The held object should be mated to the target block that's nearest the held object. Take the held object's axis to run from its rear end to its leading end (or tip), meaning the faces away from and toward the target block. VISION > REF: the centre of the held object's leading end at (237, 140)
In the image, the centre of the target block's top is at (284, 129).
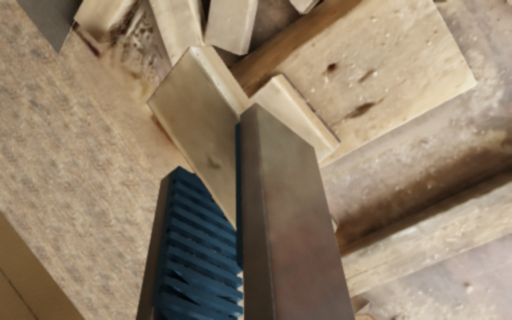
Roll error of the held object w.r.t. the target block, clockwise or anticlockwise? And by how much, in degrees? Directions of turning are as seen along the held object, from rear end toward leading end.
3 deg clockwise

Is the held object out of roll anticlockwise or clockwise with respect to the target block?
Clockwise

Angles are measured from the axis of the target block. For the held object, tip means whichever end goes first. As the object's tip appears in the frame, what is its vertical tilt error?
Tip tilted down

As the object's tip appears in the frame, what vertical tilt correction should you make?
Tip tilted up

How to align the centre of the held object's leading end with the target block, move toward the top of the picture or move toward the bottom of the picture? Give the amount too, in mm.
15 mm down

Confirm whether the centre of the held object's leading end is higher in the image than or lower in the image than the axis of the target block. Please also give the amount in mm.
15 mm higher

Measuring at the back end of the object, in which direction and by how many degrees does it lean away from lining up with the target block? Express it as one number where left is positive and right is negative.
+2°

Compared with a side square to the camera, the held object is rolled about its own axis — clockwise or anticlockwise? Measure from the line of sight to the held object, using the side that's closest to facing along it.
Anticlockwise
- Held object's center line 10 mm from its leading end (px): (221, 147)
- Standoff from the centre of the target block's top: 69 mm
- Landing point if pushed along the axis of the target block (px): (303, 97)
